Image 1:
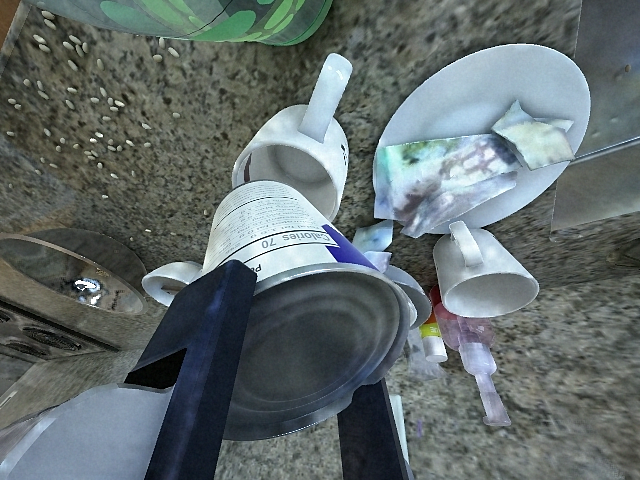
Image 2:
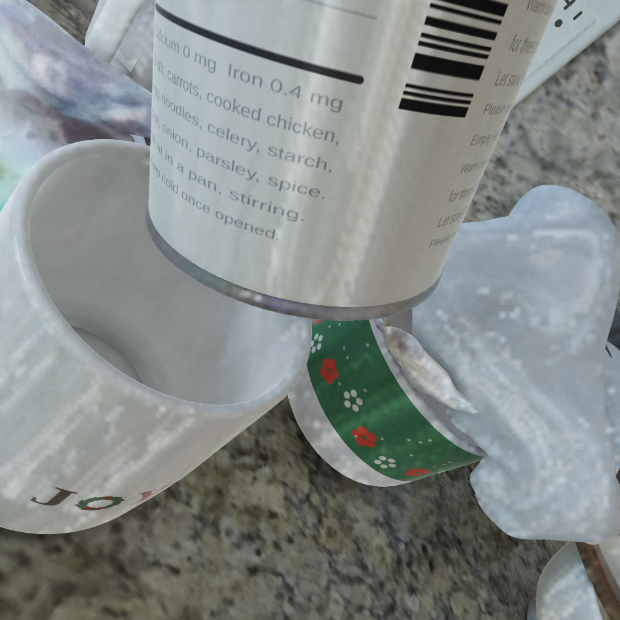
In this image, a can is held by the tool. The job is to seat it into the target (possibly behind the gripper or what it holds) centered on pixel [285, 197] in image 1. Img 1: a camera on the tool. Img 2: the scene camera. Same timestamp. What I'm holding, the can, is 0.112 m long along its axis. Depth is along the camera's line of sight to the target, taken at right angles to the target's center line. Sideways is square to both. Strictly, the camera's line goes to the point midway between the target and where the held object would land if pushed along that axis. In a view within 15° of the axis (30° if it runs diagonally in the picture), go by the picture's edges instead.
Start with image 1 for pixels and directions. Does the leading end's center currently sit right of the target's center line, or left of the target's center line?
Left
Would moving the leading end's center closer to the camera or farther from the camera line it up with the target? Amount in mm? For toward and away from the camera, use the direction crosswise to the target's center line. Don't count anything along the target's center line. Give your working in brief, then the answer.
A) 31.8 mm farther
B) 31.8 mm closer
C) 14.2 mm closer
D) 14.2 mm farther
Image 1: leading end at (267, 229), target at (285, 197)
Image 2: leading end at (298, 230), target at (192, 265)
Let g be the gap along the axis, d the offset away from image 1's camera, and s the offset to the right in image 1
s ≈ -2.0 mm
In image 1 it looks 27.9 mm out along the axis: 0.58 g + 0.82 d + 0.01 s = 27.9
In image 2 it looks 13.5 mm across the axis (right is positive): 0.88 d - 0.48 s = 13.5
Solving: g = 28.0 mm, d = 14.2 mm
Answer: C
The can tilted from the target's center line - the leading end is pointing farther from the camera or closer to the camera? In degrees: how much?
Farther, 26°
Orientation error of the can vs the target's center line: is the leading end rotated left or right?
Left
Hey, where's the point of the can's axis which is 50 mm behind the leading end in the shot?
(278, 264)
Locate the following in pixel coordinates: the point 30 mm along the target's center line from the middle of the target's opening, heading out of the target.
(275, 219)
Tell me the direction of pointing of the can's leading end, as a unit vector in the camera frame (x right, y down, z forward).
[-0.33, -0.43, 0.84]
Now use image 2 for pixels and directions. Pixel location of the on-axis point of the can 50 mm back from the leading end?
(349, 9)
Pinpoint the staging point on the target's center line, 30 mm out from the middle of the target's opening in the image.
(257, 195)
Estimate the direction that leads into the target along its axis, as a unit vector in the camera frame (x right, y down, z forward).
[-0.65, 0.50, 0.56]
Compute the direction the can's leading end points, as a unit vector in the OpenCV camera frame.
[-0.21, 0.79, 0.57]
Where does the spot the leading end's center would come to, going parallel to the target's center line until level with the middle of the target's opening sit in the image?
(236, 288)
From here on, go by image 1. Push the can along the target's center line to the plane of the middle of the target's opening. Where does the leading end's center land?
(277, 208)
